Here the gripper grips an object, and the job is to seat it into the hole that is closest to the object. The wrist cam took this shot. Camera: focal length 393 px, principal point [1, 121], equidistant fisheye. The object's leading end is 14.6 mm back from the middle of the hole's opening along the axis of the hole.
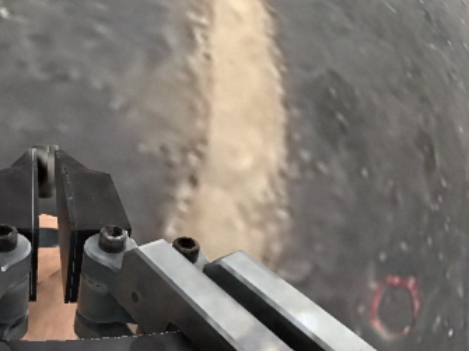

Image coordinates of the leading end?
[44, 195]
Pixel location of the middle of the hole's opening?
[45, 237]
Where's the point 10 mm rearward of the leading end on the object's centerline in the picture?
[44, 167]
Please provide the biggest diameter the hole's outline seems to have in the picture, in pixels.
42
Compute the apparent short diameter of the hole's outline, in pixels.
17
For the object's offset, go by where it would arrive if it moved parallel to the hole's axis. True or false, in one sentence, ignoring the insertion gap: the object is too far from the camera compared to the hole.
True, it is too far from the camera.
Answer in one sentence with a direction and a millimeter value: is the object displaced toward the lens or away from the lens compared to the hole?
It is displaced 2.5 mm away from the lens.
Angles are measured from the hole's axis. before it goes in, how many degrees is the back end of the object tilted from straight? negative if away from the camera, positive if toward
-9°
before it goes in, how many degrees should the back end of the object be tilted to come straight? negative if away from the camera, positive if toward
+9°
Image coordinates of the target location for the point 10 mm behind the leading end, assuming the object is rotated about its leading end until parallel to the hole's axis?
[44, 168]
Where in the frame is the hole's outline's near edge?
[44, 246]
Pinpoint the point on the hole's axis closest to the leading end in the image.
[46, 198]
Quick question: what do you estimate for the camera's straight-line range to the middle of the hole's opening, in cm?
14.1 cm
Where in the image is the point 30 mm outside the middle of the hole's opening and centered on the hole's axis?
[46, 154]
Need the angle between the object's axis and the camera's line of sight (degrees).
80
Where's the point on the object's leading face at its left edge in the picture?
[31, 195]
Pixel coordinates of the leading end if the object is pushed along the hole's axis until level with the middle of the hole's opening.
[43, 234]
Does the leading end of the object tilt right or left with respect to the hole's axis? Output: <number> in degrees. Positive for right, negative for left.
0
